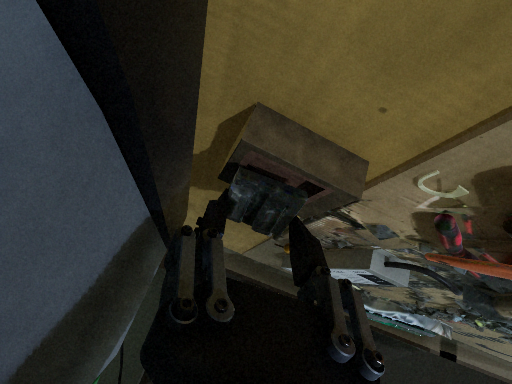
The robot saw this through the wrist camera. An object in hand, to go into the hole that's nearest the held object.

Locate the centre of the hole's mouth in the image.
(278, 182)
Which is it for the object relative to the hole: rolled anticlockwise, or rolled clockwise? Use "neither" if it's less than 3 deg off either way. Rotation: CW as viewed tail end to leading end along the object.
neither
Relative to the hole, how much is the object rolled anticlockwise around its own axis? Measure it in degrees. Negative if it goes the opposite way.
+1
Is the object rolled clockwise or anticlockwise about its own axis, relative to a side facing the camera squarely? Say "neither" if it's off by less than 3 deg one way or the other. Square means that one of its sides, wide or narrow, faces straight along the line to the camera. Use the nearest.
Clockwise
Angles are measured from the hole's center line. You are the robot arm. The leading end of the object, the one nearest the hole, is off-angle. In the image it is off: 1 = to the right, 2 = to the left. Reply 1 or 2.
2
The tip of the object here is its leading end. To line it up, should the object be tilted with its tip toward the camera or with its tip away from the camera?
Tilt it 30° with its tip toward the camera.
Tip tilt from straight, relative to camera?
30° away from the camera.
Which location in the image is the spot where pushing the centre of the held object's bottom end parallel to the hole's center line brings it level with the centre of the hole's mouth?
(267, 182)
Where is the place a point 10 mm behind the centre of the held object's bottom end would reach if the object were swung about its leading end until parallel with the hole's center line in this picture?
(256, 210)
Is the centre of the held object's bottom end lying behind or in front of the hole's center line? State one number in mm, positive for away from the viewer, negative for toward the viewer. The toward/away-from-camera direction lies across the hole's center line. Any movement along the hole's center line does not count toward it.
+7.6
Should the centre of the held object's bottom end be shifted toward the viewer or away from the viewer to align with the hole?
Toward
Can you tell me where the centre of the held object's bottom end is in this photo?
(261, 198)
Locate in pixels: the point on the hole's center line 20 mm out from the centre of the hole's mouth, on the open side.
(270, 206)
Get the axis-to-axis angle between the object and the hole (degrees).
32
